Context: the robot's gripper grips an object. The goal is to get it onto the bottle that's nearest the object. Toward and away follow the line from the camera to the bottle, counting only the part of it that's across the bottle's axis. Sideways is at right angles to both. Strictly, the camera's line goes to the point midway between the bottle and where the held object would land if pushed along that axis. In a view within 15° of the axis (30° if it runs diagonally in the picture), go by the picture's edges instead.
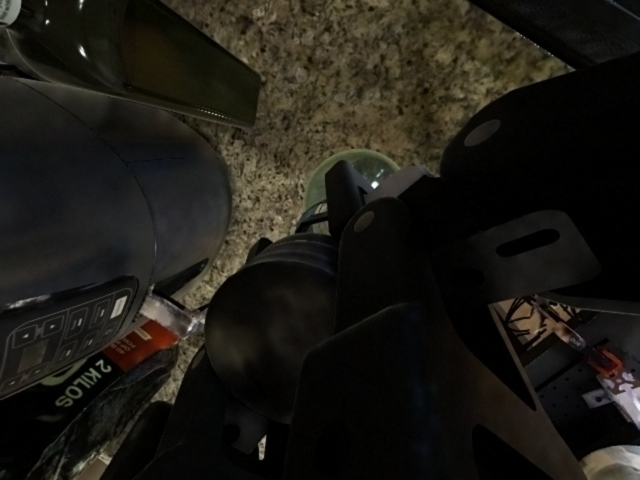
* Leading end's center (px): (314, 298)
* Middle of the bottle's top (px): (323, 253)
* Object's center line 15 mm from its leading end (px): (294, 340)
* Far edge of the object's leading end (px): (285, 347)
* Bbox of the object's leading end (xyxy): [249, 231, 385, 358]
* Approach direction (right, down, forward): [0.21, -0.25, 0.95]
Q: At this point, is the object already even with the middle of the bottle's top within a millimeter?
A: No
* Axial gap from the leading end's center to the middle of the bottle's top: 32.5 mm
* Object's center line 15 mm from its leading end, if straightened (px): (293, 339)
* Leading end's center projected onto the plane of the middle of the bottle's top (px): (337, 253)
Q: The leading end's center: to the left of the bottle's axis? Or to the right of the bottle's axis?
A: Right
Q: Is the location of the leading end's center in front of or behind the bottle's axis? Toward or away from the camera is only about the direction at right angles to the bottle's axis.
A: In front
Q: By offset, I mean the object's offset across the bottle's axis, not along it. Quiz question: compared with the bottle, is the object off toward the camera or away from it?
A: Toward it
